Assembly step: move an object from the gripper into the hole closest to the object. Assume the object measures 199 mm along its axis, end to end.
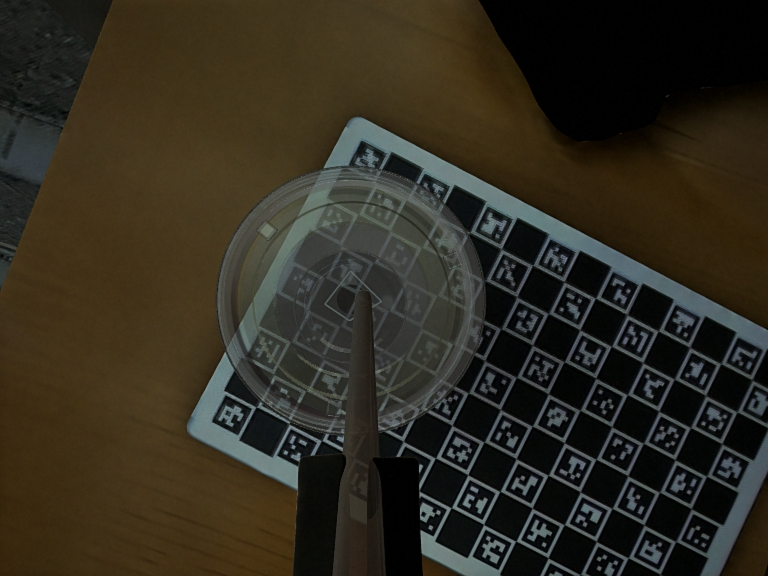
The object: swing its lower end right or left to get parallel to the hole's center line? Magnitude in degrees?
0 degrees

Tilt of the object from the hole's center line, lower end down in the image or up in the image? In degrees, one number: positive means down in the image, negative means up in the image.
-12

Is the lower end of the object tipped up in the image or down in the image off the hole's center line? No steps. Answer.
up

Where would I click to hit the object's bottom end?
[363, 297]

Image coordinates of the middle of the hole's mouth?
[354, 296]

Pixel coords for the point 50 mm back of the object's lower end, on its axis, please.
[362, 329]

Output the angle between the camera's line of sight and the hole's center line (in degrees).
2 degrees

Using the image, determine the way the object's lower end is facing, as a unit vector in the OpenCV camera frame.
[-0.03, -0.17, 0.99]

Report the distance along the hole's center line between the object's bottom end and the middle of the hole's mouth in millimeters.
Can't tell exactly from nearly end-on: about 0 to 21 mm. A look from the side would help.

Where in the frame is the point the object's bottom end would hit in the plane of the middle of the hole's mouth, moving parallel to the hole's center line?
[363, 298]

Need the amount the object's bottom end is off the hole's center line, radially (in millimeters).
3 mm
